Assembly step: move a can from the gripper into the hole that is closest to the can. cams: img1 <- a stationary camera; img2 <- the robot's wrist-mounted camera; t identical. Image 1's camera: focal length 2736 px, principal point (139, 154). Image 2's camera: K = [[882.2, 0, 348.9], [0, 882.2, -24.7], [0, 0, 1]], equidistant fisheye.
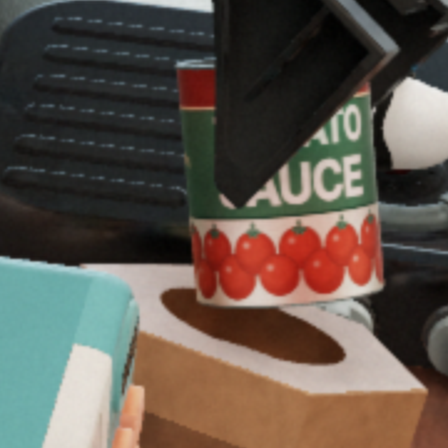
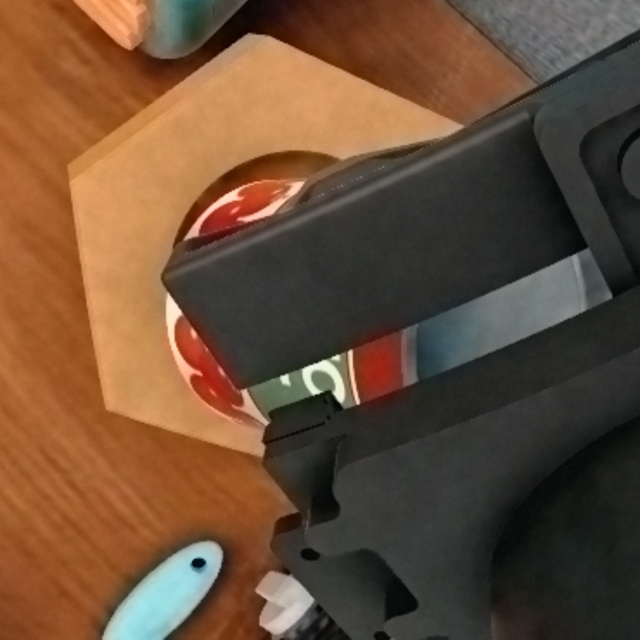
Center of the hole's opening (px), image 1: (252, 325)
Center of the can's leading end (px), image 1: (290, 294)
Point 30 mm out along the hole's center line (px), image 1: (279, 245)
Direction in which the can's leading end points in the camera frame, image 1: [0.08, 0.99, 0.08]
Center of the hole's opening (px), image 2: (292, 271)
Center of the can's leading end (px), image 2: (277, 304)
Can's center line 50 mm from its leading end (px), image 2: (414, 321)
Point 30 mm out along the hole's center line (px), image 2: (326, 305)
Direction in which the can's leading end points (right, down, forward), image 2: [-0.64, 0.21, 0.74]
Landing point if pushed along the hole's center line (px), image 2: (262, 287)
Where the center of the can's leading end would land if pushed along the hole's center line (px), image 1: (276, 335)

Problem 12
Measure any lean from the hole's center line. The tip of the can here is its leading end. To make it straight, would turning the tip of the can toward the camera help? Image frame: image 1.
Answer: No

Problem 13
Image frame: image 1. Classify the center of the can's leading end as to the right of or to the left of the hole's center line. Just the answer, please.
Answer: Right

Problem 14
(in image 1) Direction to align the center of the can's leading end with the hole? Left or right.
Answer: Left

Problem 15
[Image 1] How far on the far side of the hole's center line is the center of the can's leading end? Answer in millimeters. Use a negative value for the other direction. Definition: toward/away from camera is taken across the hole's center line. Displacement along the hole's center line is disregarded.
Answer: -3

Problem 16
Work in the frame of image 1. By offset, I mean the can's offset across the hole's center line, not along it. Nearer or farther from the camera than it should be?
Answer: nearer

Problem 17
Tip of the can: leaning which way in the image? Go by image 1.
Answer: Right

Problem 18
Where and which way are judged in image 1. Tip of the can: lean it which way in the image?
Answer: Left
